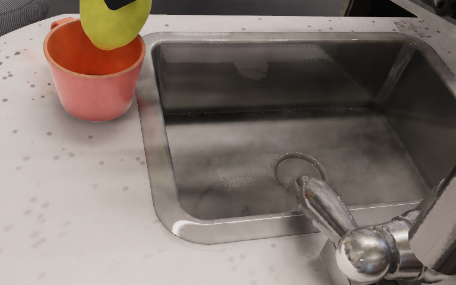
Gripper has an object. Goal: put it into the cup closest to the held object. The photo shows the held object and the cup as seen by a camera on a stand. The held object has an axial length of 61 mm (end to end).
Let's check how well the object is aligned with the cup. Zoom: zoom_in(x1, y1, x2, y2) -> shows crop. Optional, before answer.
zoom_in(0, 0, 220, 220)
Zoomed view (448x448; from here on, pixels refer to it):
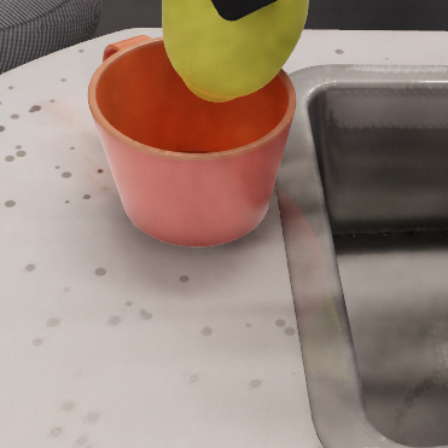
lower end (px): (210, 91)
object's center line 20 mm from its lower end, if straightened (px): (209, 31)
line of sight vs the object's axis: 53 degrees
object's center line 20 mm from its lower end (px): (225, 34)
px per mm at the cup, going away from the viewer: 2.1
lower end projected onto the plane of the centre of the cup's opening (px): (210, 92)
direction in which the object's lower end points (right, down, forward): [-0.36, 0.65, 0.67]
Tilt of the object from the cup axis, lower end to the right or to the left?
left
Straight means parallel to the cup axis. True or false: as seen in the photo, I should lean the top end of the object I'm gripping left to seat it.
True
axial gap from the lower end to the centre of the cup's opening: 1 mm
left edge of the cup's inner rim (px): (95, 89)
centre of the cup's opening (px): (194, 91)
